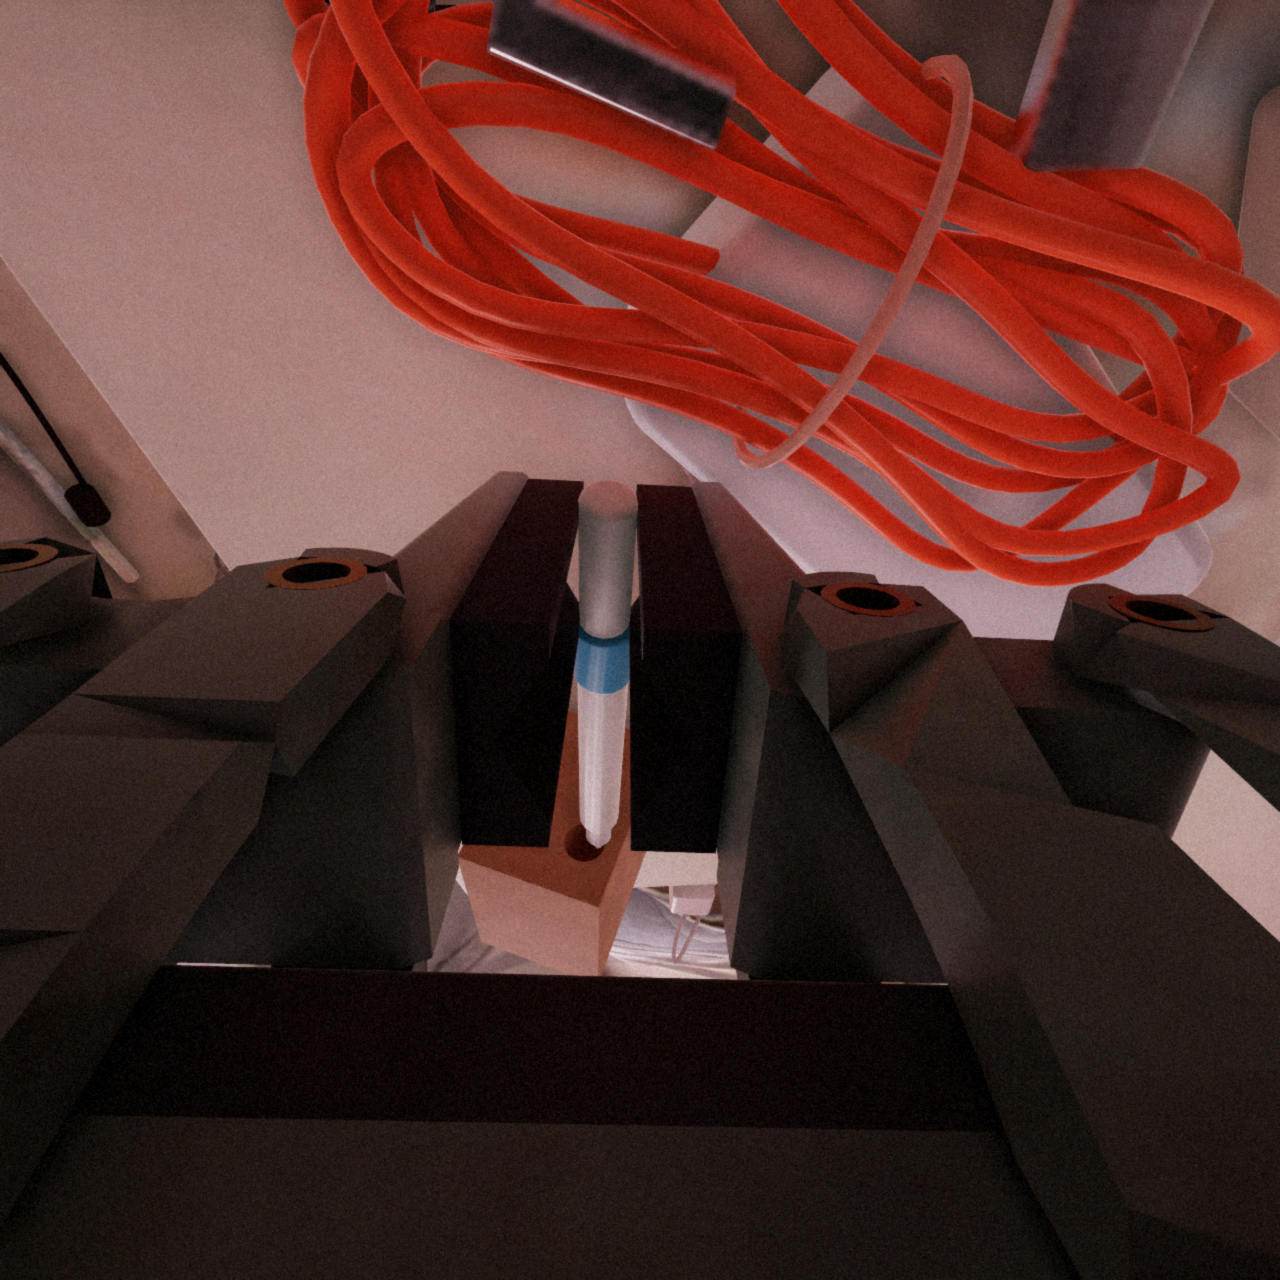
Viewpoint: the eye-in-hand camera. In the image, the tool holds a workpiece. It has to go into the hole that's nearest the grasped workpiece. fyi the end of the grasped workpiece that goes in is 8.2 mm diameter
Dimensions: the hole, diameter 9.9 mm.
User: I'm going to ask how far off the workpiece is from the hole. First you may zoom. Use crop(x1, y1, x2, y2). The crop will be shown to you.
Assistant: crop(520, 770, 680, 930)
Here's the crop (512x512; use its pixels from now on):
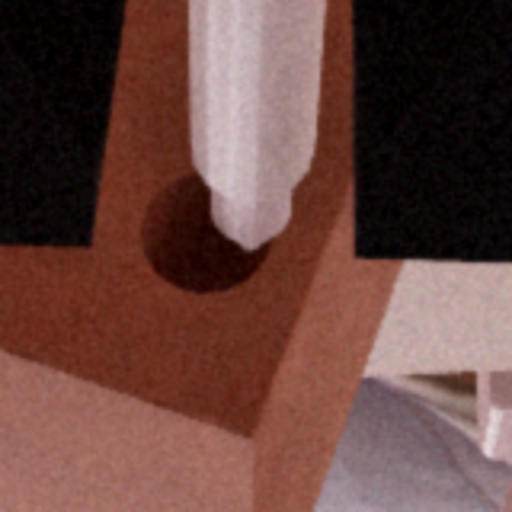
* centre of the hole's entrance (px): x=206, y=231
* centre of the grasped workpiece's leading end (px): x=250, y=243
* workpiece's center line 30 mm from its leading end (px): x=255, y=41
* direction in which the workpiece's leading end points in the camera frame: [-0.06, 0.63, 0.77]
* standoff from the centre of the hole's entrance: 6 mm
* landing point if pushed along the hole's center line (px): x=249, y=282
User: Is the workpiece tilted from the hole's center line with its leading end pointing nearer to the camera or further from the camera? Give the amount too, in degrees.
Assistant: further, 3°
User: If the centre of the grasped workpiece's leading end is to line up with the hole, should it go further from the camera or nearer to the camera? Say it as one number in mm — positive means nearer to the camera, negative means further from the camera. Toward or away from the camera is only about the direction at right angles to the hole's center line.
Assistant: -4
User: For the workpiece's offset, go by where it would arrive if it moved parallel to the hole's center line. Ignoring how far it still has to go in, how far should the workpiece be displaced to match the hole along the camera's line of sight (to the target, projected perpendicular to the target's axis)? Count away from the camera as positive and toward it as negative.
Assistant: +4 mm
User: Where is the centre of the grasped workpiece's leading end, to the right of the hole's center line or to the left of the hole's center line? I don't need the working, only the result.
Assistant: right
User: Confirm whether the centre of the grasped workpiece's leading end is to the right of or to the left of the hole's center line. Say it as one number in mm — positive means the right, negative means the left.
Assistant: 3
